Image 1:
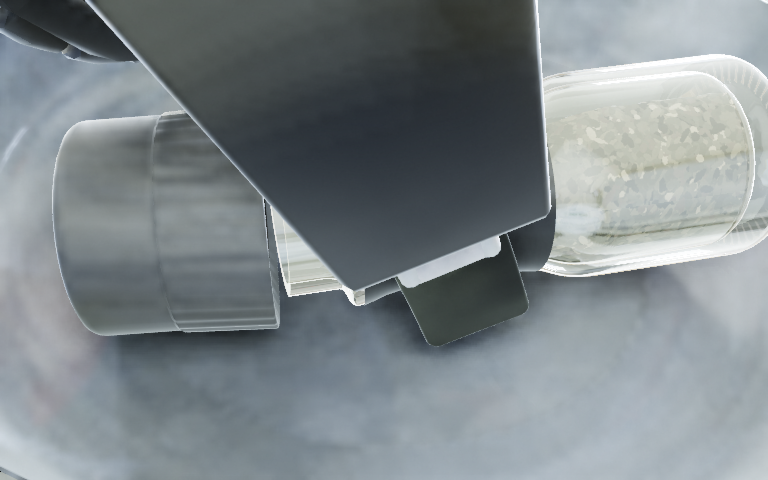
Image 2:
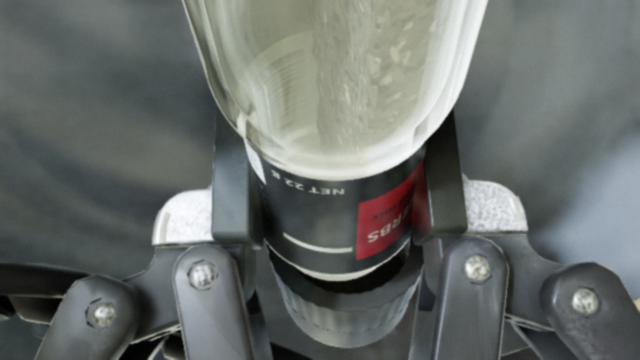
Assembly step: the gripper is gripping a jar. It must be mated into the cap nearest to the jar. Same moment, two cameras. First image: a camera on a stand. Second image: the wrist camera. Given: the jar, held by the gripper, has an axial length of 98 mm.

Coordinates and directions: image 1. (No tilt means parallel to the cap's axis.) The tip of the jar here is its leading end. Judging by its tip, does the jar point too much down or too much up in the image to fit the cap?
down
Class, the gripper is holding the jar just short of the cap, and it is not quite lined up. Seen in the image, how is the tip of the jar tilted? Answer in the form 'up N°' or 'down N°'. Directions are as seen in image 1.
down 4°
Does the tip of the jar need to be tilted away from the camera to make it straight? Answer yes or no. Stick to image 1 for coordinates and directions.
no
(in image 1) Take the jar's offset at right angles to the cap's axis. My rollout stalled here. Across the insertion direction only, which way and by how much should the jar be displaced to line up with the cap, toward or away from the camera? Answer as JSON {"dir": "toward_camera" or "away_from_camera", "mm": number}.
{"dir": "toward_camera", "mm": 3.8}
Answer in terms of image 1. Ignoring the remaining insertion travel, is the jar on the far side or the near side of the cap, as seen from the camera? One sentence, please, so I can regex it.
It is on the far side.
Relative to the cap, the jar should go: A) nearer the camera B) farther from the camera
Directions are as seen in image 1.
A
